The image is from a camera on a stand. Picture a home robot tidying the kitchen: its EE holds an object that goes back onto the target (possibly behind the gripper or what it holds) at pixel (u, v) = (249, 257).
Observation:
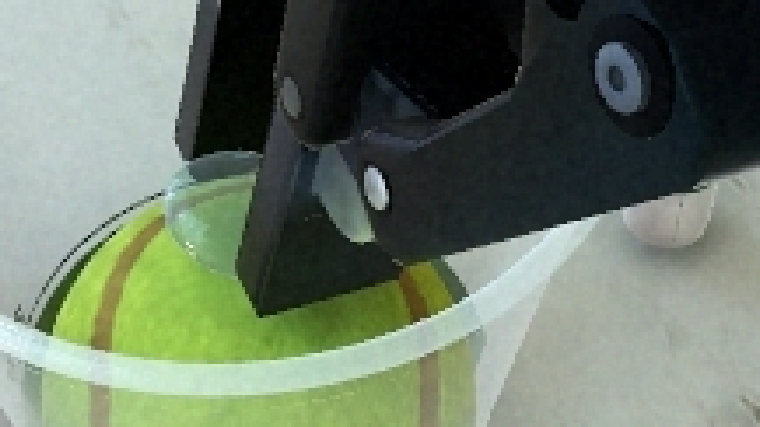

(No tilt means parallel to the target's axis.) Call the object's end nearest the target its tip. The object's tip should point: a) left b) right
b
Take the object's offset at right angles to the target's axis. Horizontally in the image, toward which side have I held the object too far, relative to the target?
The left.
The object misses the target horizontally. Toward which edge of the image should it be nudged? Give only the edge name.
right
